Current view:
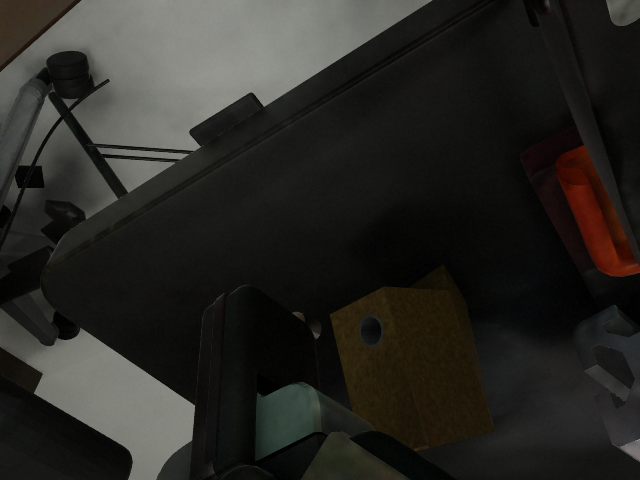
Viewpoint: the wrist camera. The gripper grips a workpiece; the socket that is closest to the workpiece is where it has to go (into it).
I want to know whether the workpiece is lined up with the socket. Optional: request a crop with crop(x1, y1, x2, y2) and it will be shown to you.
crop(260, 270, 390, 400)
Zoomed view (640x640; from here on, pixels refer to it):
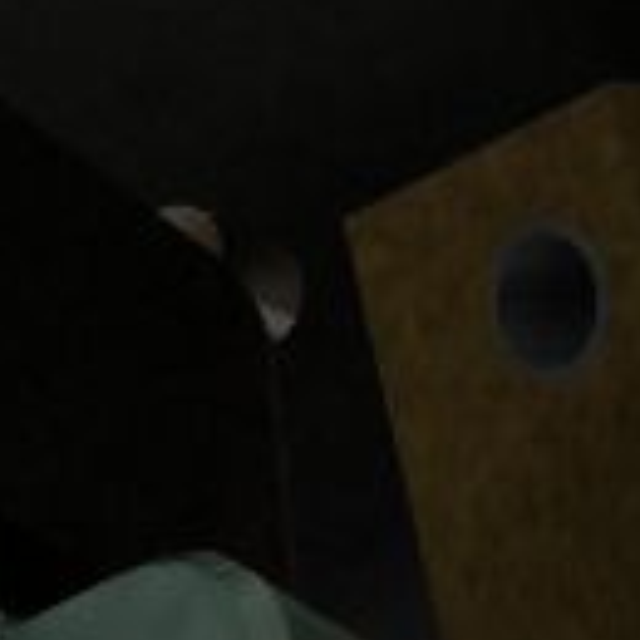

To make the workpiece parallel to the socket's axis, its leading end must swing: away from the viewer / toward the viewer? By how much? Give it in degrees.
Toward, 14 degrees

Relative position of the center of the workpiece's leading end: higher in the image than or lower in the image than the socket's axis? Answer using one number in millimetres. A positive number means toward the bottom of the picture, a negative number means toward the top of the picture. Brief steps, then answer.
Leading end at x=258, y=298, socket at x=546, y=300
Gap along the axis ≈ 20.8 mm
Pushed straight in, it lands at x=550, y=295
Its miss has a component of 5.5 px toward the top of the picture
Scale that way ≈ 19.09 px/mm
Offset = 5.5 / 19.09 = 0.3 mm
Answer: -0.3

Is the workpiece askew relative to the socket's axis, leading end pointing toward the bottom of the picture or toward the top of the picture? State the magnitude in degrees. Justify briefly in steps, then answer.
Leading end at x=258, y=298
10 mm back along its center line: x=136, y=249
If it were straight, that would be at x=94, y=299
The difference has a component of 49.6 px toward the top of the picture
At about 22.28 px/mm, that's 49.6 / 22.28 = 2.2 mm
Its tail end leans asin(2.2 / 10) = 13° that way, so its leading end points toward the bottom of the picture
Answer: Down, 13 degrees

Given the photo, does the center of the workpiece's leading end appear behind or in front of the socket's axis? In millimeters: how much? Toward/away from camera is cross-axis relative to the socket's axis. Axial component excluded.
In front, 0.3 mm
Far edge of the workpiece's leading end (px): x=210, y=295
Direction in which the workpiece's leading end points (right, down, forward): [0.54, 0.34, 0.77]
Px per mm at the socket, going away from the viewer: 14.0
